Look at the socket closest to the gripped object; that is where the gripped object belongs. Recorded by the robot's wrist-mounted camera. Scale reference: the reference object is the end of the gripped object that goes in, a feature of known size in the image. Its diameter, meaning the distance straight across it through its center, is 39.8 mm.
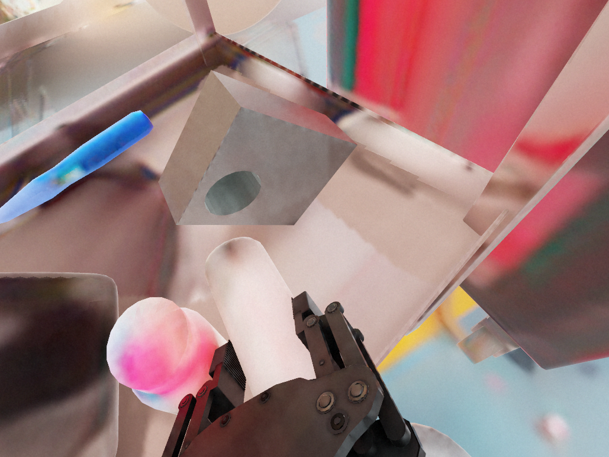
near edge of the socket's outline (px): (225, 175)
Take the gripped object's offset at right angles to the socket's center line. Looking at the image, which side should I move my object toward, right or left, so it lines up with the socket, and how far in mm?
Right, 20.2 mm
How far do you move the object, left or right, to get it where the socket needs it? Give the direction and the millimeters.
20.2 mm right
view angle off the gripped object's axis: 55°
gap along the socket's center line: 33.6 mm
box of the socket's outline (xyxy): [204, 170, 260, 215]
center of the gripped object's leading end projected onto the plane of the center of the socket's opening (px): (212, 218)
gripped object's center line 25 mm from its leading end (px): (249, 289)
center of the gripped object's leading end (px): (232, 257)
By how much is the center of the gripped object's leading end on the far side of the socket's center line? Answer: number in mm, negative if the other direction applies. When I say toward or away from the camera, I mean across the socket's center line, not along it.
+12.3
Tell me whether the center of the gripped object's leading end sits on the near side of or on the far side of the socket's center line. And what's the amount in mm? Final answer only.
far side, 12.3 mm
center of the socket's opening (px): (233, 194)
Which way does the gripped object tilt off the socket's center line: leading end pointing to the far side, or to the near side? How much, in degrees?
far side, 7°
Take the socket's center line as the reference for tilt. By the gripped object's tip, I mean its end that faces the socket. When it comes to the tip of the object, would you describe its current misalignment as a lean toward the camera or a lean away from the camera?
Away
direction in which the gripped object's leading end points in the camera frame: [-0.44, -0.60, 0.67]
